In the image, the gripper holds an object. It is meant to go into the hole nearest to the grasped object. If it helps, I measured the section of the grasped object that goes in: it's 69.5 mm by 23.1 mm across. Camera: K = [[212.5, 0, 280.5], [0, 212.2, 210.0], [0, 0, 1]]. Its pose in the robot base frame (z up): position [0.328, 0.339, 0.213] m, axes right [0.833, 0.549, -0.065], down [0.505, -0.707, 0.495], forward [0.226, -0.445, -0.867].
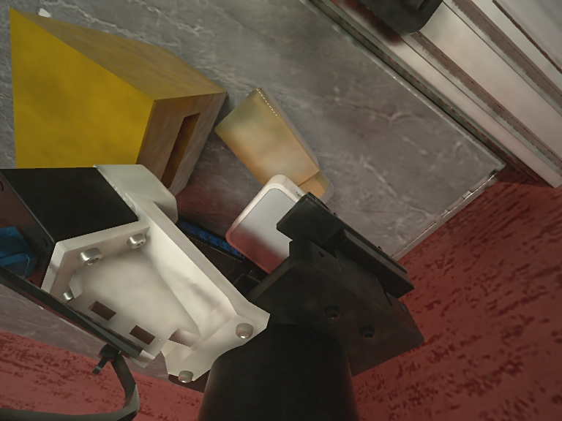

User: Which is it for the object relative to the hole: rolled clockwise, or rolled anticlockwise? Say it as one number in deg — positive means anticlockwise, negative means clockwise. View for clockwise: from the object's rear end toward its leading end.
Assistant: -2
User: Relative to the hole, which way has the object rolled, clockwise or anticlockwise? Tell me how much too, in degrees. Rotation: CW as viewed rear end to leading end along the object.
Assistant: clockwise, 2°
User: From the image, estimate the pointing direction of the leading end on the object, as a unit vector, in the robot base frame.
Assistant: [-0.99, 0.10, -0.11]
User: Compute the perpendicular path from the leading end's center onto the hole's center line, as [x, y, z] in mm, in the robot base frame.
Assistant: [0.0, 0.1, -5.0]
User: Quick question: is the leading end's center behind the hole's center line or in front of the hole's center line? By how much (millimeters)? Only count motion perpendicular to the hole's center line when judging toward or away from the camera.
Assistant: Hard to tell from this view: somewhere between 7.0 mm in front and 3.0 mm behind. A closer look or another angle would help.
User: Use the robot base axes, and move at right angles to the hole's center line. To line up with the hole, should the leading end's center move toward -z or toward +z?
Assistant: -z
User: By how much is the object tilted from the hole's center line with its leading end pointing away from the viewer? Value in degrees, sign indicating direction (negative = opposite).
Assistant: +2
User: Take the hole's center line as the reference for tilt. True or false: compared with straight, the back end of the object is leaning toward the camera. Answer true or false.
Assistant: true
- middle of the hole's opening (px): (176, 158)
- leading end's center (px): (249, 205)
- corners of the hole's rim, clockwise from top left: (184, 116), (200, 112), (170, 186), (153, 200)
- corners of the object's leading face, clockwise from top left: (275, 173), (269, 182), (223, 235), (233, 222)
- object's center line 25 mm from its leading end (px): (273, 224)
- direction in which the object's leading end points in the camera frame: [-0.76, -0.62, -0.18]
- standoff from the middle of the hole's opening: 63.9 mm
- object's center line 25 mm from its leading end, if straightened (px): (275, 220)
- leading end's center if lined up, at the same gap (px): (250, 201)
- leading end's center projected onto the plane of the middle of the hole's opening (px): (172, 160)
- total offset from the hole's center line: 5.0 mm
